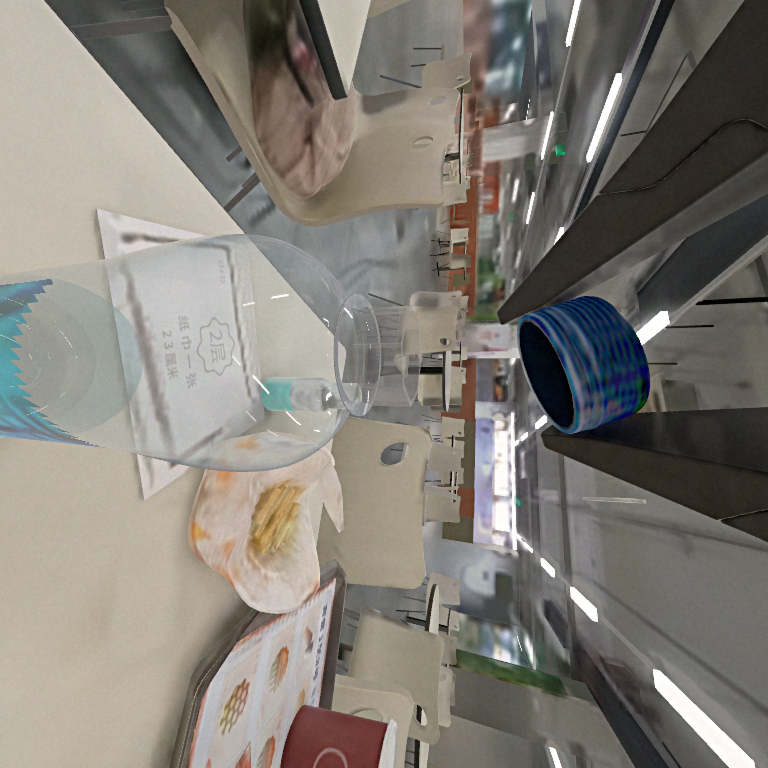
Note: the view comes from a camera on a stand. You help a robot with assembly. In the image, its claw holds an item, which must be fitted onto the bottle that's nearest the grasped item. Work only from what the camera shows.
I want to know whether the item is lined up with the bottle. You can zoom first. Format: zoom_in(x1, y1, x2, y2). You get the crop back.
zoom_in(370, 210, 700, 540)
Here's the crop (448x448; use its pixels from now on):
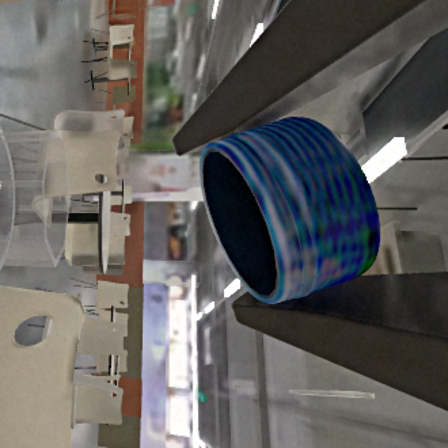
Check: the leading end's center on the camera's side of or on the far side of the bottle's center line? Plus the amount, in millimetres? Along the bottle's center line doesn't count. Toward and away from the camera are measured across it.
Far side, 7.0 mm
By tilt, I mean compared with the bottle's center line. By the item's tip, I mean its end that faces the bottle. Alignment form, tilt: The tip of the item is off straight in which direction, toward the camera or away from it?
The tip is off straight by 6° toward the camera.
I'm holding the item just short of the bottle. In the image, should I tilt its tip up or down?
Up
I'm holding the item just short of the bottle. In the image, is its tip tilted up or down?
Down
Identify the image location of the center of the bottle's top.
x=57, y=198
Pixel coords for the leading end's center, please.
x=233, y=223
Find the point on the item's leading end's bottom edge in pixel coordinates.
x=260, y=302
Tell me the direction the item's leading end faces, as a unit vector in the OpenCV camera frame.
[-0.93, 0.32, 0.19]
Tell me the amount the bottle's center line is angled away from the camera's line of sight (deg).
79°
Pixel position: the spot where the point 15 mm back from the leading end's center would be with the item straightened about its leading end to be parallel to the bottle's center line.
x=324, y=224
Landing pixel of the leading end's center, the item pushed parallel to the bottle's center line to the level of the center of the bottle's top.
x=63, y=222
